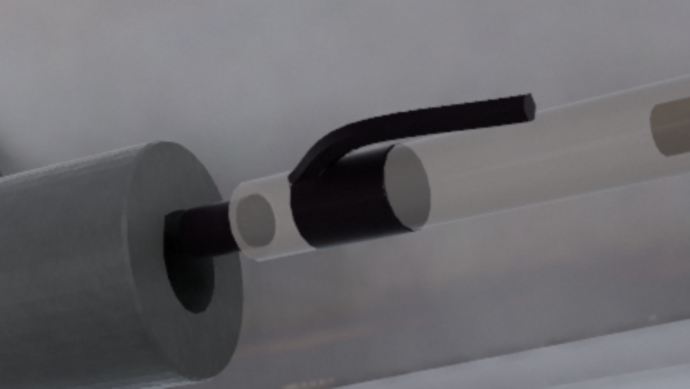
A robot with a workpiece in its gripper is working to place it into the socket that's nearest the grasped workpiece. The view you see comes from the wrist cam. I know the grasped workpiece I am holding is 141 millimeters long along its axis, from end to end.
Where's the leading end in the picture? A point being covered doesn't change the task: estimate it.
[194, 234]

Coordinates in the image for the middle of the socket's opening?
[188, 259]

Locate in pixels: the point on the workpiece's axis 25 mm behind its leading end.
[348, 200]

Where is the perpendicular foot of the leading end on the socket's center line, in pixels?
[209, 254]

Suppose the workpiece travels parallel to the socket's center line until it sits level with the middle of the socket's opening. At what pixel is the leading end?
[173, 238]

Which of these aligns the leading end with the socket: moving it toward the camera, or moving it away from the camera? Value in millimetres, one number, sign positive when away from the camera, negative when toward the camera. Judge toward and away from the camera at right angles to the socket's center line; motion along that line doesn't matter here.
3

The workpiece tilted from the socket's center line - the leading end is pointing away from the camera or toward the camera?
away
